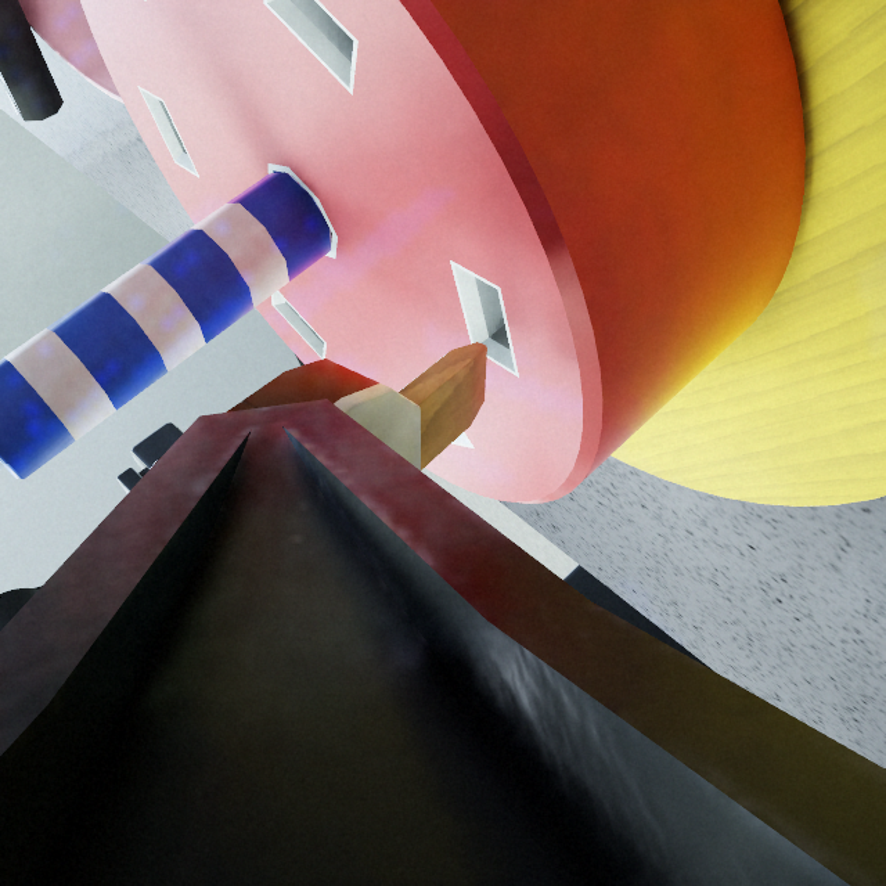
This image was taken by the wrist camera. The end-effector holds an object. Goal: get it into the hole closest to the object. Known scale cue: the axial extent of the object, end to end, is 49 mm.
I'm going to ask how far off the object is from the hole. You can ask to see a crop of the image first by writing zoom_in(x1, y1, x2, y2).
zoom_in(310, 180, 660, 530)
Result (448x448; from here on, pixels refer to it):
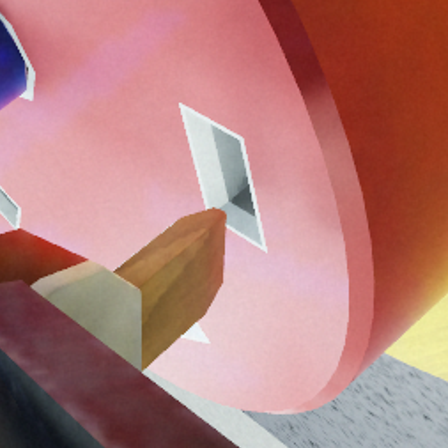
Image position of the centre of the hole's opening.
[224, 179]
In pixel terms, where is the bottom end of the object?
[219, 244]
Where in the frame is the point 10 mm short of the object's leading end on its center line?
[148, 304]
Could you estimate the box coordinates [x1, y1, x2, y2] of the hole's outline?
[189, 116, 257, 239]
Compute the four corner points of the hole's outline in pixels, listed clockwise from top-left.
[189, 116], [236, 142], [257, 239], [213, 212]
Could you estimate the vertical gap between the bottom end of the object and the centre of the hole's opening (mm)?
6.2 mm
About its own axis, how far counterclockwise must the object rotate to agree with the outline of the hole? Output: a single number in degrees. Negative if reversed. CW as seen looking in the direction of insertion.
3
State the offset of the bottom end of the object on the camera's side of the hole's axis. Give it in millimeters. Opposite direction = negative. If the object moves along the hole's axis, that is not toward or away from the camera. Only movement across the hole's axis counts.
4.4
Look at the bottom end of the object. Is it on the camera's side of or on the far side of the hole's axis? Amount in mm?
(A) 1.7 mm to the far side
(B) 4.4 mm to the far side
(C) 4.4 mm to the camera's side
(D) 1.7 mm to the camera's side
C
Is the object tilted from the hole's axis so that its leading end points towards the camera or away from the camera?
away
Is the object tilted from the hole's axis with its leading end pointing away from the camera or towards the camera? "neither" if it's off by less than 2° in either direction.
away
